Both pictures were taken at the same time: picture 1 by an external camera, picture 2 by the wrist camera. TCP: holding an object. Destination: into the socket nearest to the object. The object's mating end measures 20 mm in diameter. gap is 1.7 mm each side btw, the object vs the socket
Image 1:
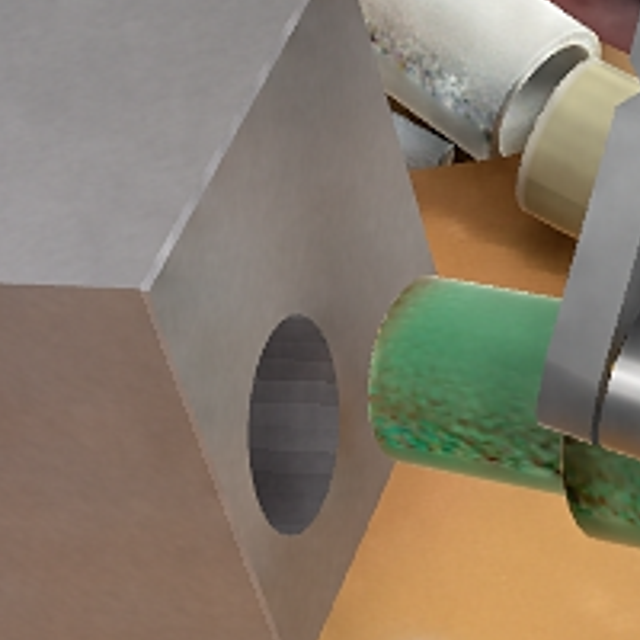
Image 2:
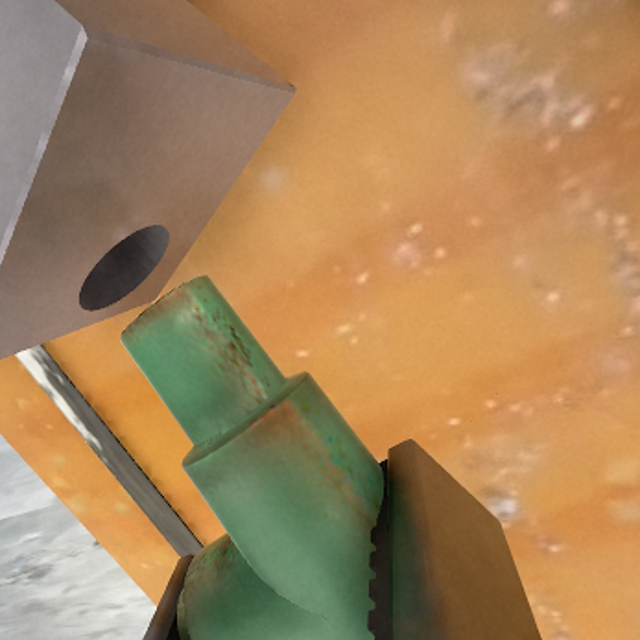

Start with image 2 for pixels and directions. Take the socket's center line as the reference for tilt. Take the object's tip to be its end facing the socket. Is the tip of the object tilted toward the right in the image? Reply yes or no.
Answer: yes
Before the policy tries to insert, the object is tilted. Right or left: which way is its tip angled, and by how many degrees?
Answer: Right, 6.4 degrees
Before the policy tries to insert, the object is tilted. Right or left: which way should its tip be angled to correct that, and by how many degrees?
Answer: Left, 6.4 degrees
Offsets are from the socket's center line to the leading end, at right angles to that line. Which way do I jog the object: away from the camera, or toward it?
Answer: away
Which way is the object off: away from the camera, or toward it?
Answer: toward
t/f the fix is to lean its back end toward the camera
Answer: true
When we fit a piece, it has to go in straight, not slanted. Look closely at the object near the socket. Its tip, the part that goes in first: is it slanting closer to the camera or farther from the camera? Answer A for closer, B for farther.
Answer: A
